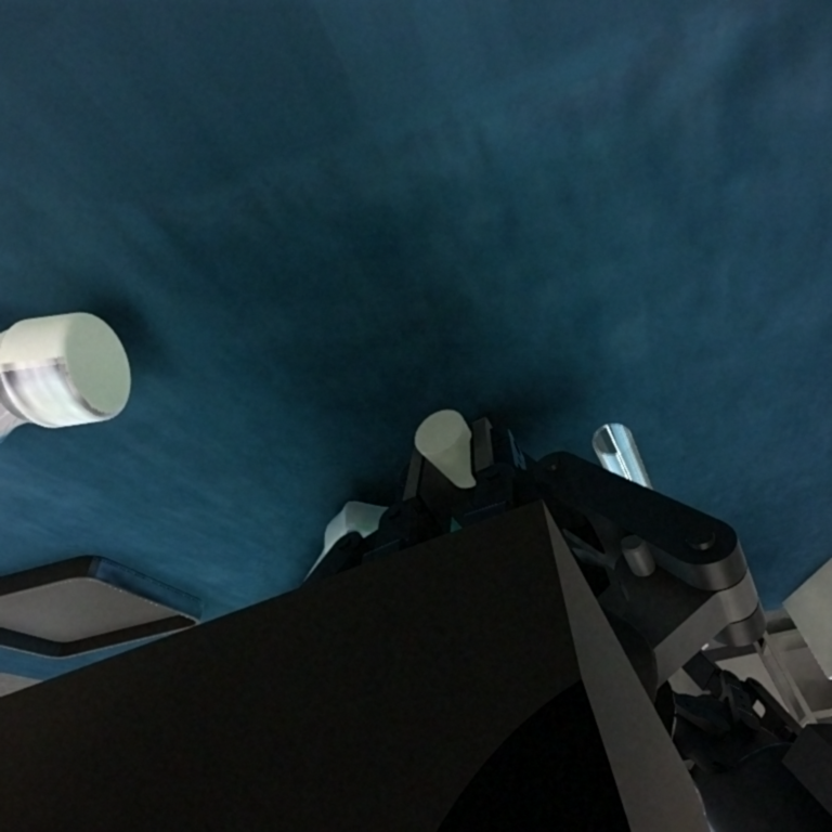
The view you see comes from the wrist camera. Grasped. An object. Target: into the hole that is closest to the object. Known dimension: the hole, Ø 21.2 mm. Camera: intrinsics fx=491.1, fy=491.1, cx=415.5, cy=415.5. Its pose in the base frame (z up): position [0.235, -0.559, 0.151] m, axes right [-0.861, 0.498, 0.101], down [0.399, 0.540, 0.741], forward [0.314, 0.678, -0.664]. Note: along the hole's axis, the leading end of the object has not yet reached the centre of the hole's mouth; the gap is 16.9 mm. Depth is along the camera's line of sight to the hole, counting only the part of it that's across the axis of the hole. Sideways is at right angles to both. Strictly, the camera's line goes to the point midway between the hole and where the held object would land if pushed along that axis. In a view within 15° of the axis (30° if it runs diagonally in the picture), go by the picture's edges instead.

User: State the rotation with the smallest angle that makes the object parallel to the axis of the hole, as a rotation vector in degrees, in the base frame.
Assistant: [-5, 0, 1]
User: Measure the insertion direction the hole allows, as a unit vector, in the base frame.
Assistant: [0.00, 1.00, 0.00]
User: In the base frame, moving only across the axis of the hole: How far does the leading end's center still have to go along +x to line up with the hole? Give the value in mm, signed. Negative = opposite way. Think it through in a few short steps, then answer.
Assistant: Move right ≈ 0.8 mm, along [-0.91, 0.00, -0.42]
Move to the far side ≈ -0.1 mm, along [0.42, 0.00, -0.91]
x: 0.8 × -0.91 + -0.1 × 0.42 = -0.8 mm
=> -0.8
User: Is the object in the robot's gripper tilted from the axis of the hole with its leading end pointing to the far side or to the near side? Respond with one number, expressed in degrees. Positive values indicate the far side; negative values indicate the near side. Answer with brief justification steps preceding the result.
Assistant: Leading end at [470, 471]
20 mm back along its center line: [447, 442]
If it were straight, that would be at [447, 446]
The difference has a component of 2.7 px to the far side
At about 2.01 px/mm, that's 2.7 / 2.01 = 1.3 mm
Its tail end leans asin(1.3 / 20) = 4° that way, so its leading end points to the near side
=> -4
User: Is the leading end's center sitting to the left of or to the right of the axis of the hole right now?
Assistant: left
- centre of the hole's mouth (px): [488, 488]
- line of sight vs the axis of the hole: 35°
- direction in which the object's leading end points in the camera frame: [0.49, 0.61, 0.63]
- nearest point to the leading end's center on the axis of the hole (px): [471, 469]
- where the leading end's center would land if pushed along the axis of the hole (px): [487, 489]
